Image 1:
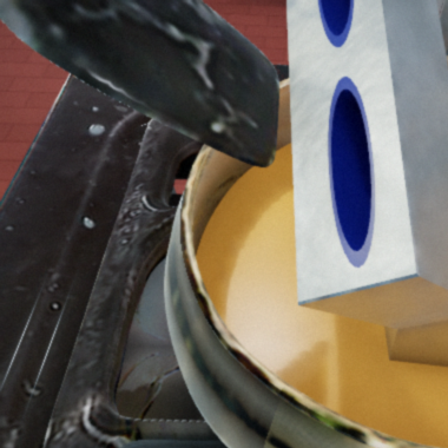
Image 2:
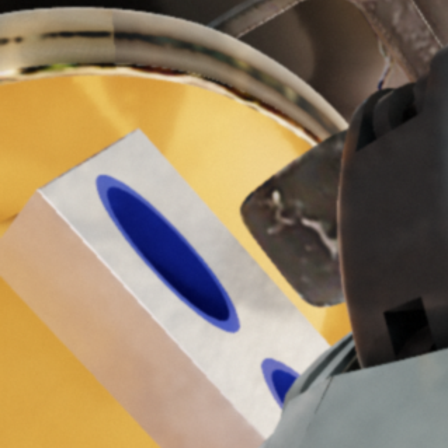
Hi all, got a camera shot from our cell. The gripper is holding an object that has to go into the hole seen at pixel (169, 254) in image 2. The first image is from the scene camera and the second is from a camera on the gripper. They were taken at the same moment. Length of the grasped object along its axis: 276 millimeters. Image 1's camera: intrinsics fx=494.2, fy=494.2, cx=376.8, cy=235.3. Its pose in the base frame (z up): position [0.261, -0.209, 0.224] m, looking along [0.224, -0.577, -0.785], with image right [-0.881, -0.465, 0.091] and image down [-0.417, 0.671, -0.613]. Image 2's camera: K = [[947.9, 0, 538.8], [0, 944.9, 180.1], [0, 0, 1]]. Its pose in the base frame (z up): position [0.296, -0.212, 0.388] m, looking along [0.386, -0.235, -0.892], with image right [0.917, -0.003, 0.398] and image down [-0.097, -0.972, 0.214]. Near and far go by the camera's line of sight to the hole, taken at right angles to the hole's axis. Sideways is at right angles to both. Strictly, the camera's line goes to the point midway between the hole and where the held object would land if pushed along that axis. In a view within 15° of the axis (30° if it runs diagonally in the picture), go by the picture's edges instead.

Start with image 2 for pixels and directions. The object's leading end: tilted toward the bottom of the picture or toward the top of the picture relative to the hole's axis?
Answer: down
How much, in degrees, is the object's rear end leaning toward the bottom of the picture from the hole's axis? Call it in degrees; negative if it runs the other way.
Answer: -3
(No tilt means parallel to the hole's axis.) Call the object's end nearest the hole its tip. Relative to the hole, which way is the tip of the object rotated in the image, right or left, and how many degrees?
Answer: Left, 9 degrees
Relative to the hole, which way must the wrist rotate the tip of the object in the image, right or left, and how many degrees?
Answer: Right, 9 degrees
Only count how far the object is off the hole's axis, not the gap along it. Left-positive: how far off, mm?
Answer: -25.3 mm
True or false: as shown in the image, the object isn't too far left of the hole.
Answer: True
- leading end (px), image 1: (278,119)
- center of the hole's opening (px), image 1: (350,164)
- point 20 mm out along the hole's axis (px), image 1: (299,128)
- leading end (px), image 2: (271,262)
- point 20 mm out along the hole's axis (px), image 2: (199,227)
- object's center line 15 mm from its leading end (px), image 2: (305,243)
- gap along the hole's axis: 4.7 mm
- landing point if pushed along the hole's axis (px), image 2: (264,267)
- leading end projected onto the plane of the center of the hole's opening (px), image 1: (289,126)
